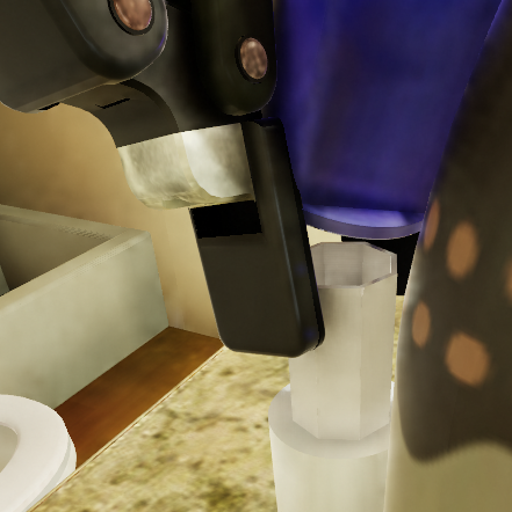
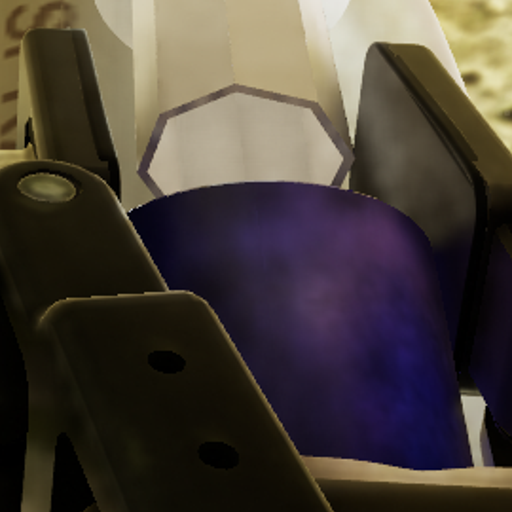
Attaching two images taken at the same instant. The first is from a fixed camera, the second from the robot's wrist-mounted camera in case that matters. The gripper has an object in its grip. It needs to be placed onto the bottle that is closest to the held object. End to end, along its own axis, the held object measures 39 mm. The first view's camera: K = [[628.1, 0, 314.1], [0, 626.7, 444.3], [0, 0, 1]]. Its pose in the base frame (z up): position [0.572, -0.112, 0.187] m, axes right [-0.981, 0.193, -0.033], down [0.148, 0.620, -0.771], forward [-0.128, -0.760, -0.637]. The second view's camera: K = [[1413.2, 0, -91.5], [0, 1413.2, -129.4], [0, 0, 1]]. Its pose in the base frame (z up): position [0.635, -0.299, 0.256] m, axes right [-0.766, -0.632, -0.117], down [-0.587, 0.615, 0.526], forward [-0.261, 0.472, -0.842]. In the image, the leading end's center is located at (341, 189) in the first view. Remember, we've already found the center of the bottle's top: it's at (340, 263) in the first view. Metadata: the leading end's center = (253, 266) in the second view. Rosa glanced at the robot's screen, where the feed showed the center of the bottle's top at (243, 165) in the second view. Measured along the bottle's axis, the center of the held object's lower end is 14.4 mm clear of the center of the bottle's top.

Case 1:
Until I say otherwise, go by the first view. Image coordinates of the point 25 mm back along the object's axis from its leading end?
(379, 34)

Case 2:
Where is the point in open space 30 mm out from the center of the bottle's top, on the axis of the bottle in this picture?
(339, 92)

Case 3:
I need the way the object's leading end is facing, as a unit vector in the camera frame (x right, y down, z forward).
[-0.21, 0.67, 0.71]

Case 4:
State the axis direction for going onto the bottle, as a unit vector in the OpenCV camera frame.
[0.03, 0.77, 0.64]

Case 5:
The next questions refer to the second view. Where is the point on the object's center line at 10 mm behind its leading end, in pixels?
(264, 359)

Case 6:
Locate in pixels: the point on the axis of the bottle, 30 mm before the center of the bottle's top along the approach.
(270, 389)

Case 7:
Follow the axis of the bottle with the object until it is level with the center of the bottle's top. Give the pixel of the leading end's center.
(242, 168)

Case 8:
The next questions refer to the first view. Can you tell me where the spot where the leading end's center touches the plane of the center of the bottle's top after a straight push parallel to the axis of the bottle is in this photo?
(342, 264)

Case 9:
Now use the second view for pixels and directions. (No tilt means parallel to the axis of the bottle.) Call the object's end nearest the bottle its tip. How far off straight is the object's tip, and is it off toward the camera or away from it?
15°, toward the camera

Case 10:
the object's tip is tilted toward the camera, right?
yes

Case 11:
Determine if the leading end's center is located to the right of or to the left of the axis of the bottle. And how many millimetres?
left, 0.2 mm
